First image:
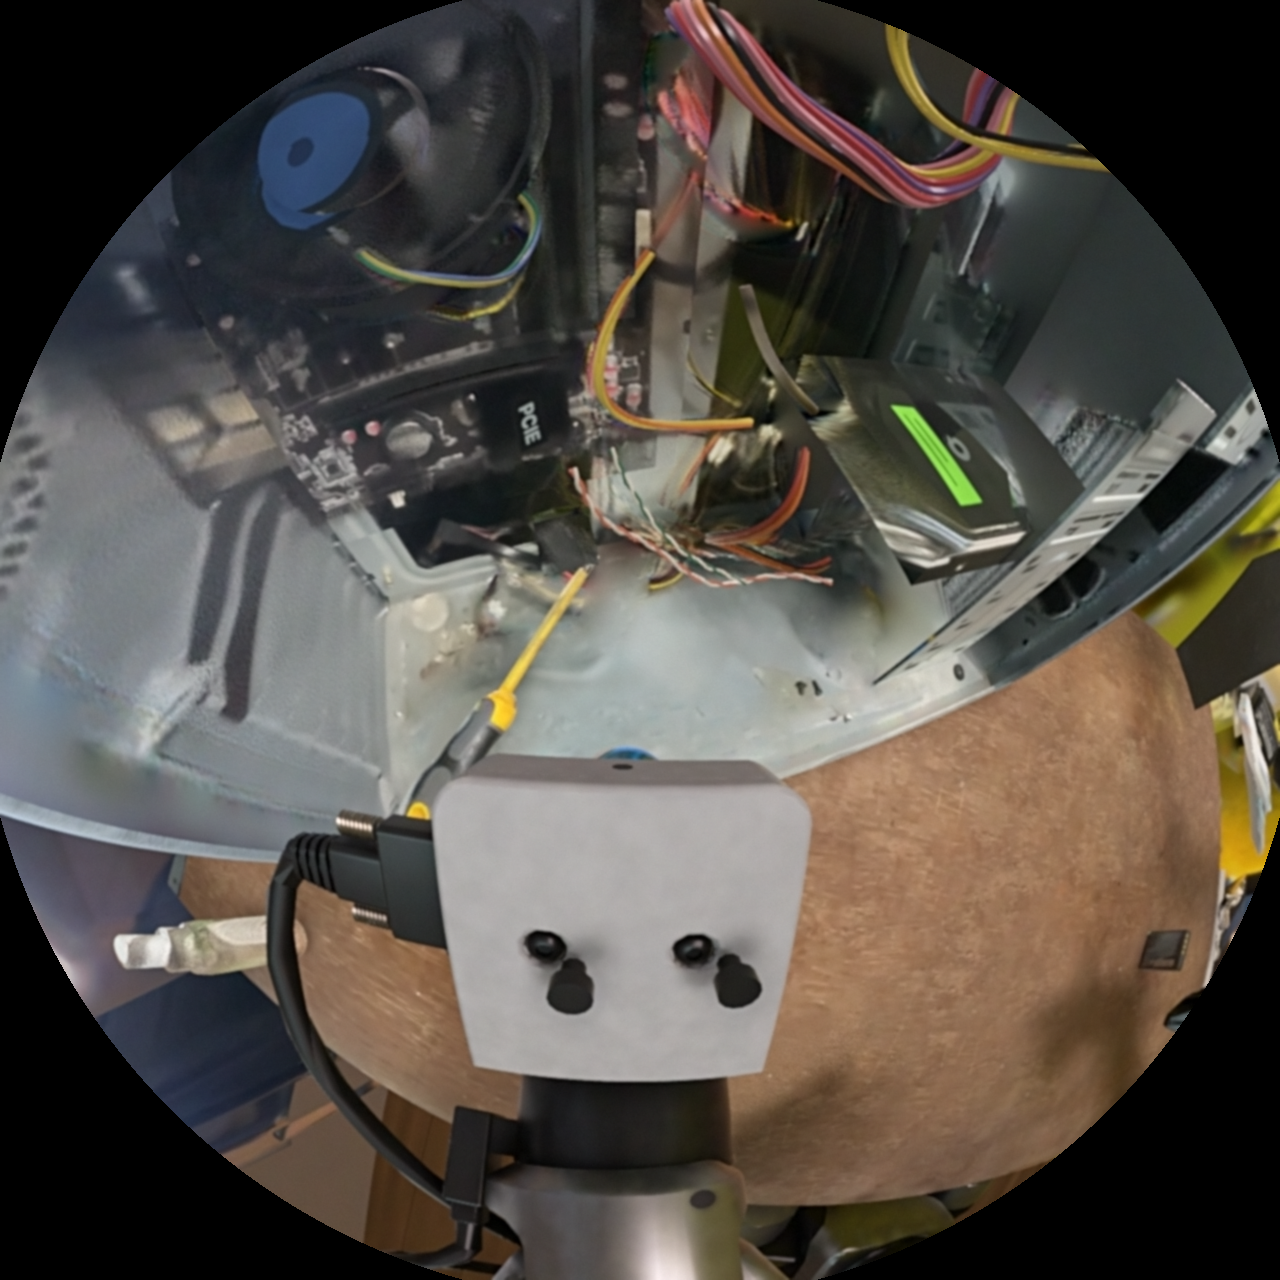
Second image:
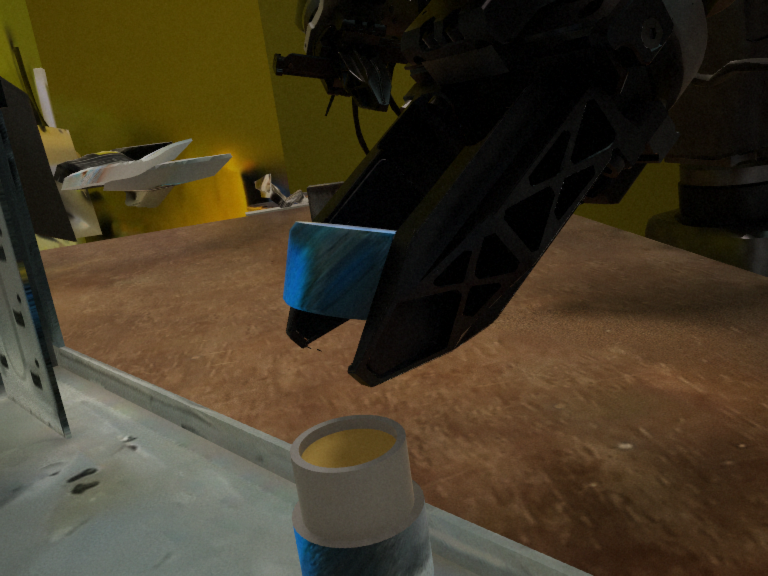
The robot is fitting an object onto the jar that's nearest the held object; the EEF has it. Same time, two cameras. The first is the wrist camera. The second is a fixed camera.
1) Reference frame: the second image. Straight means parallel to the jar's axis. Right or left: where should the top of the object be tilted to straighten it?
left
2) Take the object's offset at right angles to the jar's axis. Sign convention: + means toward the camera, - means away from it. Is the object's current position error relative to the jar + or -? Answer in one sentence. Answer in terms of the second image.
The error is -.
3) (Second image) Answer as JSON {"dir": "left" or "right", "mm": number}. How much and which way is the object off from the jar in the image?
{"dir": "right", "mm": 6.2}
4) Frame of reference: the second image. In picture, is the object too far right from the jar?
Yes
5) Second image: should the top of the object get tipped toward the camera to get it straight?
yes
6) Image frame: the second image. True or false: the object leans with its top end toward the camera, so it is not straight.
False
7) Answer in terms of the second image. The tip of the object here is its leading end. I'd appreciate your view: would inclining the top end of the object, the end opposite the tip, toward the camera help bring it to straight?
Yes
